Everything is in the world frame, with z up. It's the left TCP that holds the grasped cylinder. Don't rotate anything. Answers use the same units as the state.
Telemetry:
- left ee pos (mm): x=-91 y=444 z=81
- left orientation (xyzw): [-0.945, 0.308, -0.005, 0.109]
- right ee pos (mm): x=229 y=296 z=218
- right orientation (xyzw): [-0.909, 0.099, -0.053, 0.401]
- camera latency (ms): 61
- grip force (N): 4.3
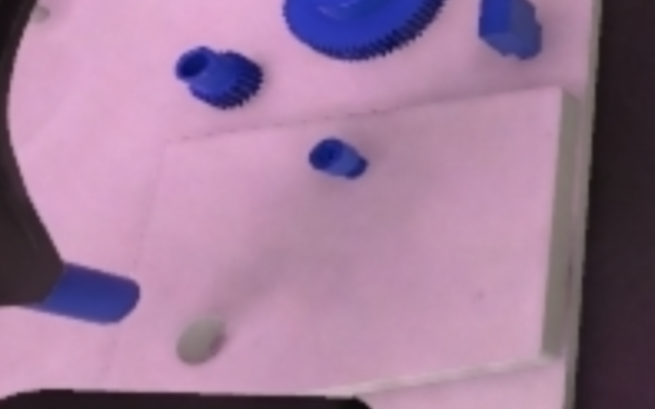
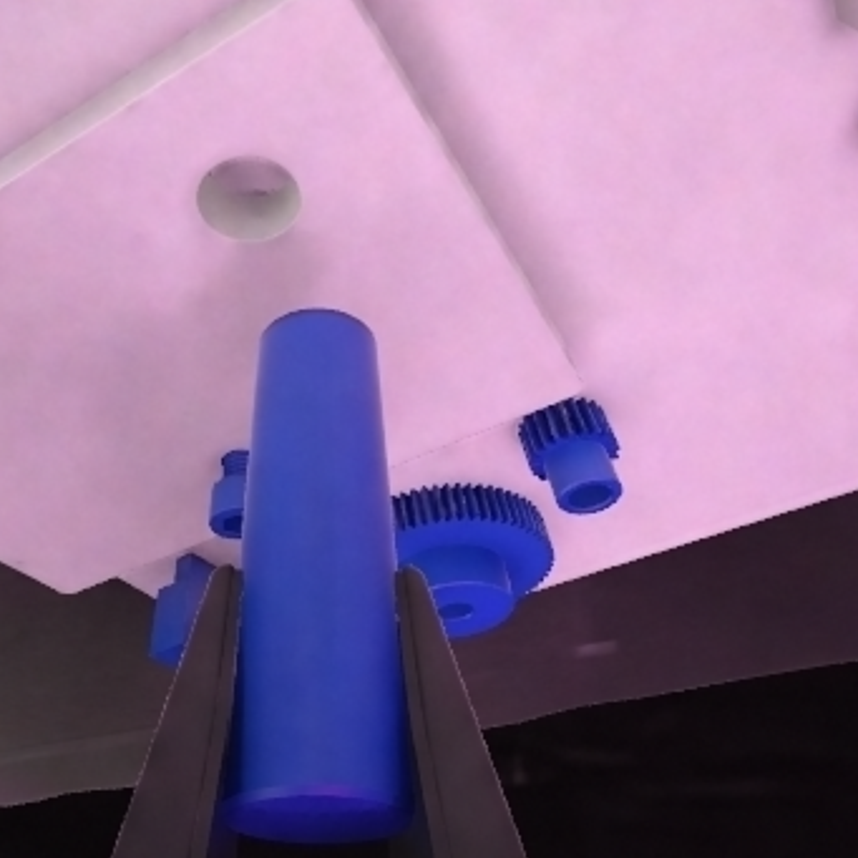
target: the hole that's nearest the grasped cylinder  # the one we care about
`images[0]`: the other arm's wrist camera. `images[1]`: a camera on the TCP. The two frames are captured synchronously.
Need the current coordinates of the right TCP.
x=229 y=296 z=218
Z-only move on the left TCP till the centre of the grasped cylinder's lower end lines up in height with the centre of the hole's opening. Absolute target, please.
x=-91 y=444 z=52
